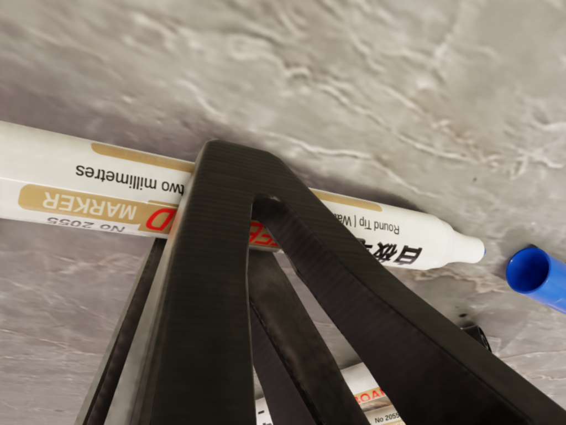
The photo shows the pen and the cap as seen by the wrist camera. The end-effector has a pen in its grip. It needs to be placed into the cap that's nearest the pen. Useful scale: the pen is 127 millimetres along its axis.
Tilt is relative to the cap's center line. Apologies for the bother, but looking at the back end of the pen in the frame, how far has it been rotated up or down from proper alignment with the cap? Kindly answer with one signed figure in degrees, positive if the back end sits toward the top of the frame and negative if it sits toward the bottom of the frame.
-11°
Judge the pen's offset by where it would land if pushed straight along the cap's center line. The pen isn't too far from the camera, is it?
No, it isn't.
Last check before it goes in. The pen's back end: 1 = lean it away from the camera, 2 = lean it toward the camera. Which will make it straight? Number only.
1
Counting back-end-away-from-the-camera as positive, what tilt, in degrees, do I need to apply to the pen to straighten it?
8 degrees
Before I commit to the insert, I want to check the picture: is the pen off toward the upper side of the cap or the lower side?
It's off toward the lower side in the picture.
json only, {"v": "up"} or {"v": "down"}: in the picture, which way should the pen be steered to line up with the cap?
{"v": "up"}
